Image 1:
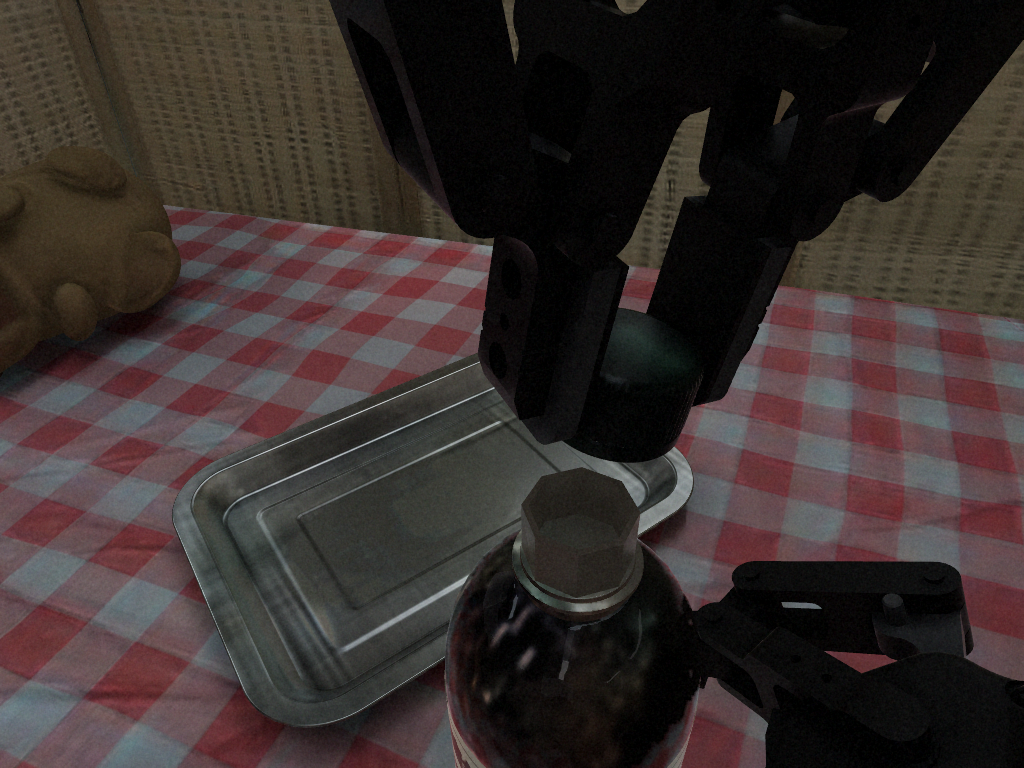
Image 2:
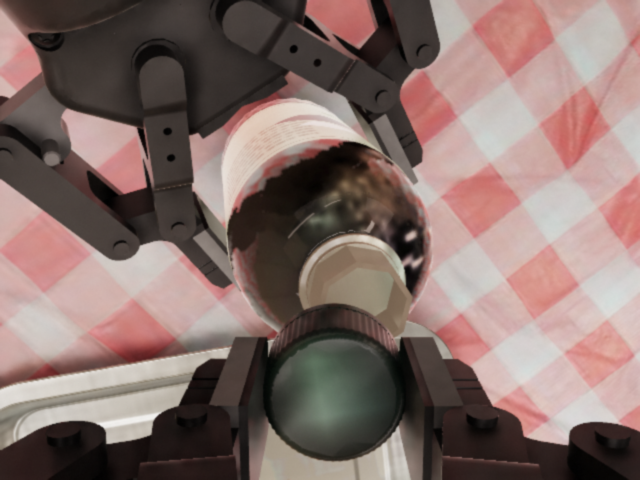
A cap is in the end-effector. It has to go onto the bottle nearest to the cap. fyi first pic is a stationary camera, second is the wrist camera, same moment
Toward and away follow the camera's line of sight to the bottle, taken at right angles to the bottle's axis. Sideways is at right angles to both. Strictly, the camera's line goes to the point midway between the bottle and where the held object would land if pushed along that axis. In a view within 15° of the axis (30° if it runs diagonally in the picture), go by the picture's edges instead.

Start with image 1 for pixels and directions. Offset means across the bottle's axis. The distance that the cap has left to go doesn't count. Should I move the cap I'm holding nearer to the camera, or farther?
I should move it nearer.
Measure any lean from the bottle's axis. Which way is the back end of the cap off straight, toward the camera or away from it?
Away from the camera, by 2°.
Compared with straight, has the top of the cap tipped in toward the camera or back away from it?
It has tipped 2 degrees back away from the camera.
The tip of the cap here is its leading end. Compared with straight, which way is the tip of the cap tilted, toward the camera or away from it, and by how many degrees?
Toward the camera, 2°
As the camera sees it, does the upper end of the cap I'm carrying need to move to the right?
No
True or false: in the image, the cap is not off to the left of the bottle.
True
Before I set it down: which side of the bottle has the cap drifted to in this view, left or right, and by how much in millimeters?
Right, 4 millimeters
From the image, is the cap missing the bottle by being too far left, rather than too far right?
No
